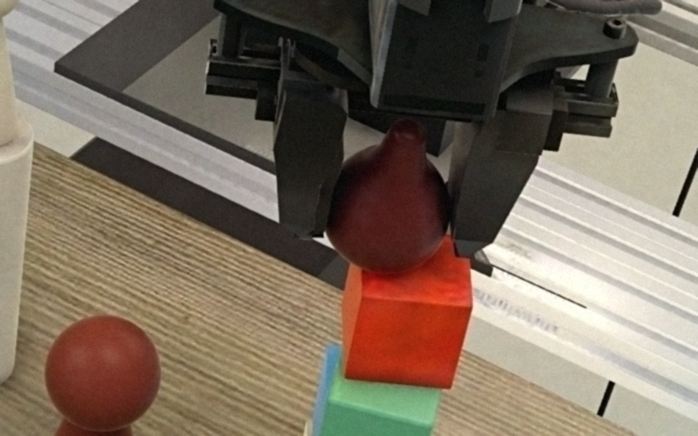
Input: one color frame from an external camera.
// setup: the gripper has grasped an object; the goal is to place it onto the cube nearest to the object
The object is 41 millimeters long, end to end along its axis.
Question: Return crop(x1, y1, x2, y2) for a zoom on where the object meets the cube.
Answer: crop(220, 10, 550, 340)
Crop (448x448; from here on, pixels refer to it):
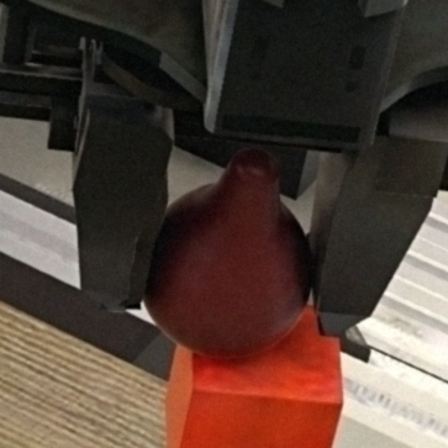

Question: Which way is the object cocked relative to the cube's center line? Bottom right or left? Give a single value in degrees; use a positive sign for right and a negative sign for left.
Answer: -2

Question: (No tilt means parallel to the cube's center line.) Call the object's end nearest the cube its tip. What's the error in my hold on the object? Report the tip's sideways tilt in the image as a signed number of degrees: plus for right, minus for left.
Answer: -2°

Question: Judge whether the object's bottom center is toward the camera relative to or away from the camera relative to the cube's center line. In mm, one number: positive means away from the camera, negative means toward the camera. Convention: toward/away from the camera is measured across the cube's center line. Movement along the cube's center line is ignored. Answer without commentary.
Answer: 3.7

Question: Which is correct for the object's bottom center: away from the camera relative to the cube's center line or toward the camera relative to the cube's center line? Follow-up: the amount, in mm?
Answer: Away, 3.7 mm

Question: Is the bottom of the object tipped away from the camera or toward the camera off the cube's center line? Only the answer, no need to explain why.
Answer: Away

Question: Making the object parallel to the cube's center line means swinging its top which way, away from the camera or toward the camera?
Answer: Away

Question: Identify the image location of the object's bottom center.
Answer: (217, 301)

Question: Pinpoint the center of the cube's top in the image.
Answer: (265, 344)

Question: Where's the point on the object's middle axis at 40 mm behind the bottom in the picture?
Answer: (256, 161)

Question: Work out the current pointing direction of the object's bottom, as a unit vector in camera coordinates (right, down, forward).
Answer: [-0.17, 0.64, 0.75]

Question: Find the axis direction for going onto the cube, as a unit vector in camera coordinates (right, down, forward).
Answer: [-0.16, 0.78, 0.61]

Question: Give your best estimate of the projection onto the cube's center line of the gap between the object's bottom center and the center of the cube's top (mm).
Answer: 4.6 mm

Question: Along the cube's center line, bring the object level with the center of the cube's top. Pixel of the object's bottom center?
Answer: (213, 320)
